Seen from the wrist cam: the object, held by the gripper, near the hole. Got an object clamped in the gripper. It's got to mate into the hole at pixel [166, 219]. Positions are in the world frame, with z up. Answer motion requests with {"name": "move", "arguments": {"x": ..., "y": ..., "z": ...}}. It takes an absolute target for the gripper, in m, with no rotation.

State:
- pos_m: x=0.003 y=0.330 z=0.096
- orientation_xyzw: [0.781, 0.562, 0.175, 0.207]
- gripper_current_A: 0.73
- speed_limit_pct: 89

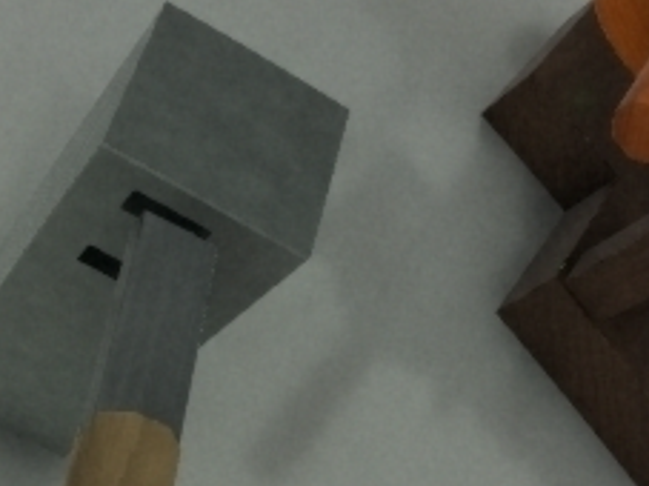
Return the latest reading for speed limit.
89%
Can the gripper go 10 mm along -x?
{"name": "move", "arguments": {"x": -0.007, "y": 0.330, "z": 0.096}}
